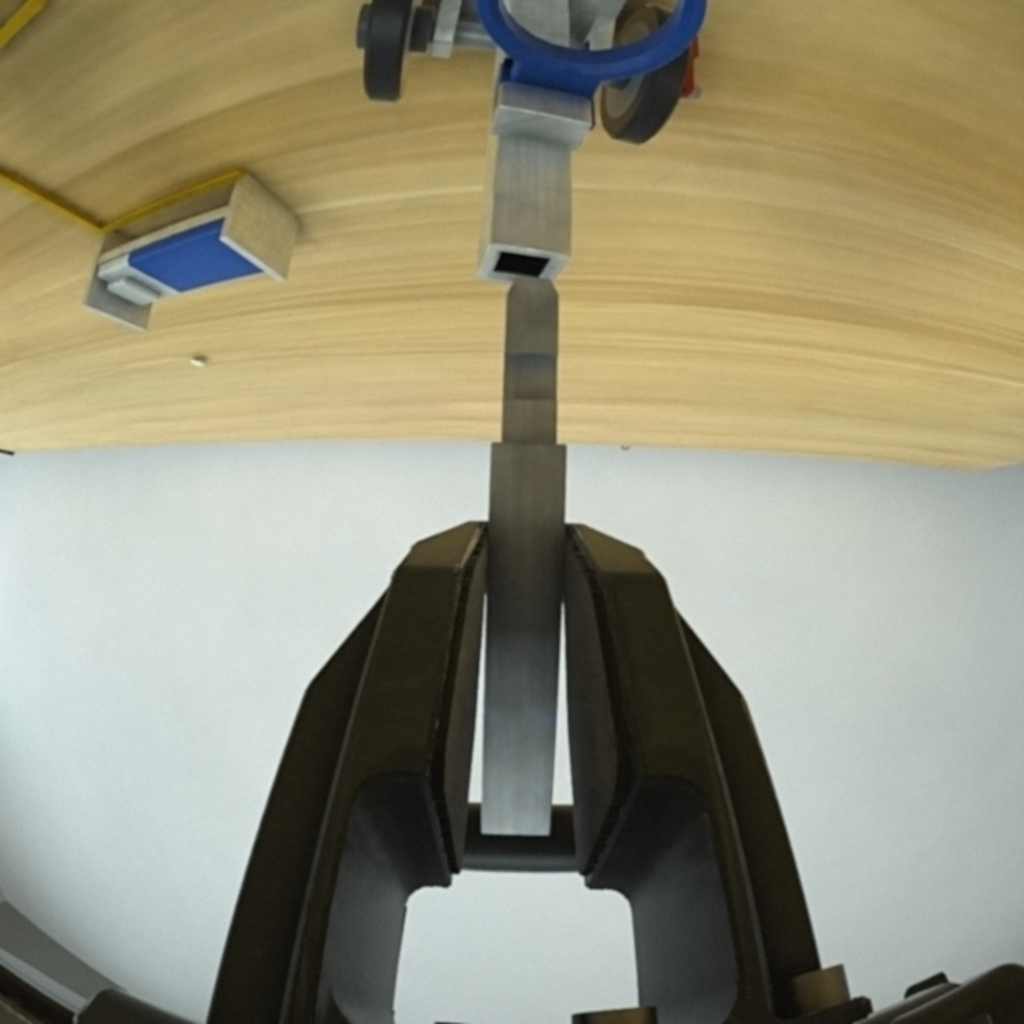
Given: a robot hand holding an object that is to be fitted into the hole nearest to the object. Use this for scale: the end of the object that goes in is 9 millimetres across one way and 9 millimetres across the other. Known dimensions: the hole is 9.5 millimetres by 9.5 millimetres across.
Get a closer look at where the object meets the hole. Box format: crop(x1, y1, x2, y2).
crop(390, 160, 640, 410)
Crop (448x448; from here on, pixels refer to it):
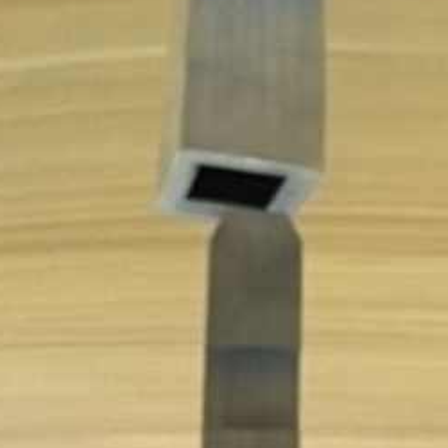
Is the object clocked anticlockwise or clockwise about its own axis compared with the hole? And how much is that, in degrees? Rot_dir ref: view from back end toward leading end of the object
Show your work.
Across its leading end, its midline runs from x=218, y=222 to x=290, y=224
Matched to the hole, that would run from x=219, y=218 to x=289, y=228
So it's rolled about 13° anticlockwise
So: Anticlockwise, 13°
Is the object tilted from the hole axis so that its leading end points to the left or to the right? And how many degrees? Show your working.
Leading end at x=254, y=223
20 mm back along its center line: x=250, y=410
If it were straight, that would be at x=247, y=410
The difference has a component of 2.7 px to the right
At about 10.5 px/mm, that's 2.7 / 10.5 = 0.3 mm
Its back end leans asin(0.3 / 20) = 1° that way, so its leading end points to the left
So: Left, 1°
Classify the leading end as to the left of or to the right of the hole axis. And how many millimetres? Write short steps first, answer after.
Leading end at x=254, y=223, hole at x=235, y=194
Gap along the axis ≈ 5.0 mm
Pushed straight in, it lands at x=256, y=181
Its miss has a component of 20.4 px to the right
Scale that way ≈ 9.65 px/mm
Offset = 20.4 / 9.65 = 2.1 mm
So: Right, 2.1 mm
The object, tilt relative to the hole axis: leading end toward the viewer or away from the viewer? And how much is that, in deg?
0°
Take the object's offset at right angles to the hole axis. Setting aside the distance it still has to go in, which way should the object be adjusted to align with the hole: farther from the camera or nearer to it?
Farther
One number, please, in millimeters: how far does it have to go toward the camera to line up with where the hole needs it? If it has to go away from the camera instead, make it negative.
-3.2 mm
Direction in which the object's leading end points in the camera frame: [0.03, -1.00, 0.03]
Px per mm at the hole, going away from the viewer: 4.3
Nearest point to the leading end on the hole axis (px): x=233, y=235
